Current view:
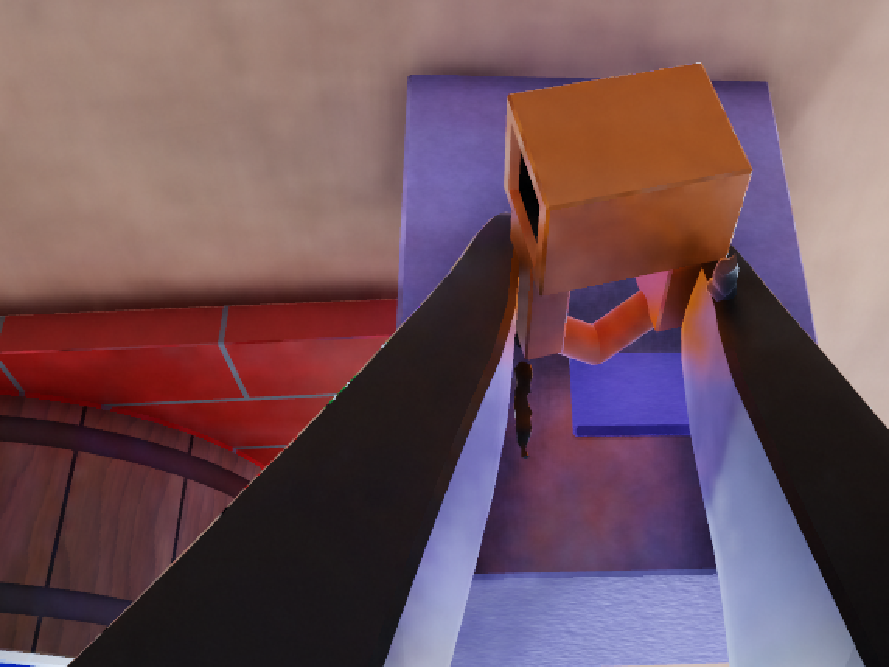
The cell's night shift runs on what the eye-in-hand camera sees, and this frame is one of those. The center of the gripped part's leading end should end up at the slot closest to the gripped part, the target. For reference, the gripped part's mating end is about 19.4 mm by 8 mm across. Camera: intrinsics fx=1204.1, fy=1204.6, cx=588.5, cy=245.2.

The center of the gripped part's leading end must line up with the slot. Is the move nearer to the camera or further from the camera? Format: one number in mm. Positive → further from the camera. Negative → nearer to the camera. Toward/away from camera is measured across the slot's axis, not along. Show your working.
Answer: Leading end at [593, 353], slot at [665, 393]
Gap along the axis ≈ 4.3 mm
Pushed straight in, it lands at [589, 371]
Its miss has a component of 3.8 px further from the camera
Scale that way ≈ 7.23 px/mm
Offset = 3.8 / 7.23 = 0.5 mm
=> -0.5
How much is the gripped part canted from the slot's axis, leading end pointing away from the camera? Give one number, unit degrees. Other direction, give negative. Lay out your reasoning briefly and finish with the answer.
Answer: If it were straight, the gripped part would be seen about 31° from end-on
It's seen about 31° from end-on
Its rear end leans 31 - 31 = 0°
=> 0
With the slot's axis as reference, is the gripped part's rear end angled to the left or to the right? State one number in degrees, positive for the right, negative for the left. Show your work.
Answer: Leading end at [593, 353]
30 mm back along its center line: [618, 197]
If it were straight, that would be at [620, 197]
The difference has a component of 2.1 px to the left
At about 10.22 px/mm, that's 2.1 / 10.22 = 0.2 mm
Its rear end leans asin(0.2 / 30) = 0° that way
=> 0
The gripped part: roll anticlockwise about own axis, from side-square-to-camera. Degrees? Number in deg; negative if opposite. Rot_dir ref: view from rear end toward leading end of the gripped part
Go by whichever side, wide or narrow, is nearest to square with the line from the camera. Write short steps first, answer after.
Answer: Across its leading end, its midline runs from [570, 358] to [615, 348]
Square to the camera, that would run from [569, 350] to [616, 357]
So it's rolled about 25° anticlockwise
=> 25
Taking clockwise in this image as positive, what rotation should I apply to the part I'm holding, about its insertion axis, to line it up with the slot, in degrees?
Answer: +14°
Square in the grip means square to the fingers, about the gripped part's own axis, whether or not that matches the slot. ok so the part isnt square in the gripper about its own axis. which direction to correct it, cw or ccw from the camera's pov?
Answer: cw
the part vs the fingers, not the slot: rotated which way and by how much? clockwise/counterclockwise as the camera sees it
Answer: counterclockwise, 19°
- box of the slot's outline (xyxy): [569, 352, 763, 436]
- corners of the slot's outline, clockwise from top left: [569, 353], [751, 352], [763, 434], [573, 436]
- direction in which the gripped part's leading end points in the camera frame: [-0.08, 0.58, 0.81]
